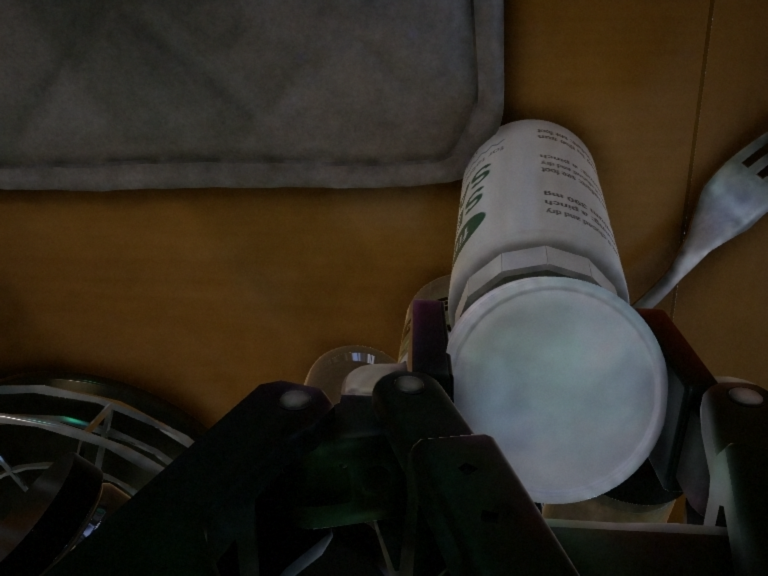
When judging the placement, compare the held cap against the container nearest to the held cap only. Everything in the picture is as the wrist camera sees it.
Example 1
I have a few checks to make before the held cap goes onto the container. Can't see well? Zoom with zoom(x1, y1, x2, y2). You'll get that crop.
zoom(408, 140, 768, 500)
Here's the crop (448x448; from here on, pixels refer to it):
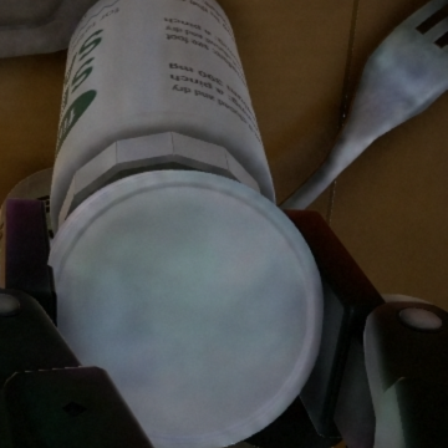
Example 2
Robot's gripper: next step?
Tilt the held cap's tail end 9 deg left and 28 deg away from the camera, pivoting on its leading end. Then guide it straight on.
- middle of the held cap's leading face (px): [169, 301]
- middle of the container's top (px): [163, 246]
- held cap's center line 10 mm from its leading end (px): [181, 310]
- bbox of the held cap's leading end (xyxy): [37, 170, 301, 431]
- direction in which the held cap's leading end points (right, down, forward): [0.03, -0.02, 1.00]
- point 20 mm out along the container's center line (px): [170, 317]
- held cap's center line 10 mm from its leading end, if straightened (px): [172, 341]
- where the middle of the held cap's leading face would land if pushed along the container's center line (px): [164, 247]
